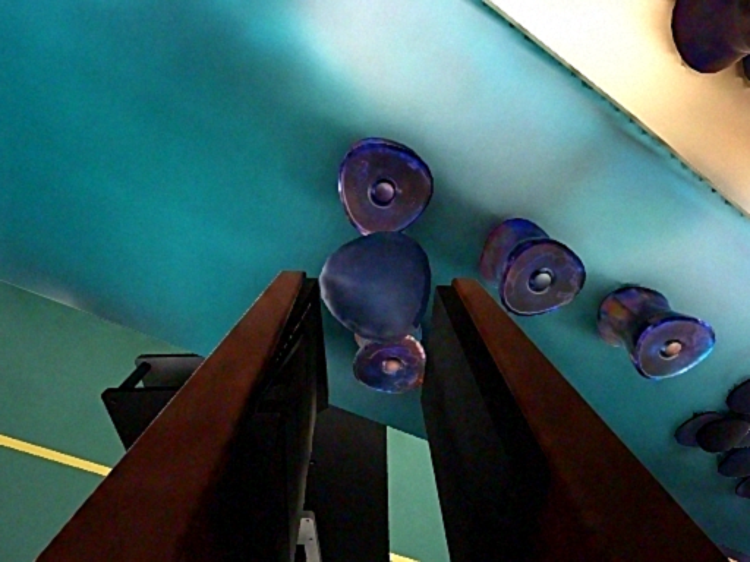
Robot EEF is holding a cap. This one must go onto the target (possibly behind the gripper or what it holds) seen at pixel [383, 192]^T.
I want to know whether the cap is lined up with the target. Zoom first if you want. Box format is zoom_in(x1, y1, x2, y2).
zoom_in(220, 100, 510, 390)
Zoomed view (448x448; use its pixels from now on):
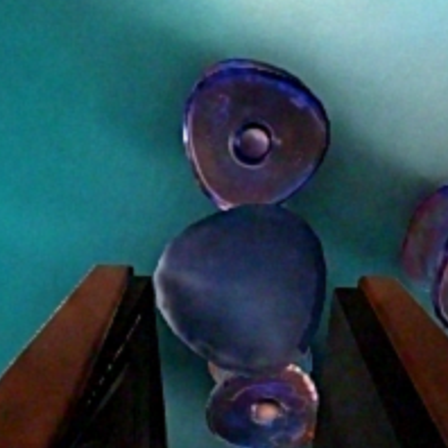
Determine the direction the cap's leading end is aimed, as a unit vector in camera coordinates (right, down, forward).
[-0.04, 0.00, 1.00]
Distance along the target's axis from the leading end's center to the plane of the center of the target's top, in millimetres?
Hard to tell when looking along the axis: roughly 20 to 31 mm. A look from the side would settle it.
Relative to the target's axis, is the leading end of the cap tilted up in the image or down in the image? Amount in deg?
down, 25°
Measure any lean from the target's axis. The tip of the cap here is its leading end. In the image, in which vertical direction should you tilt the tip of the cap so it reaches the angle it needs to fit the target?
Up
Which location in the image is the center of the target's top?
(253, 143)
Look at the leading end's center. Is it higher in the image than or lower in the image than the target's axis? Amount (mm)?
lower, 11.2 mm
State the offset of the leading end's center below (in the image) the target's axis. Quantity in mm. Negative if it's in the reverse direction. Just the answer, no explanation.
11.2
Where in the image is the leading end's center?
(244, 288)
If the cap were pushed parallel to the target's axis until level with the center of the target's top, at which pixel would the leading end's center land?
(242, 212)
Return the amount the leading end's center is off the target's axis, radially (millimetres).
11.4 mm
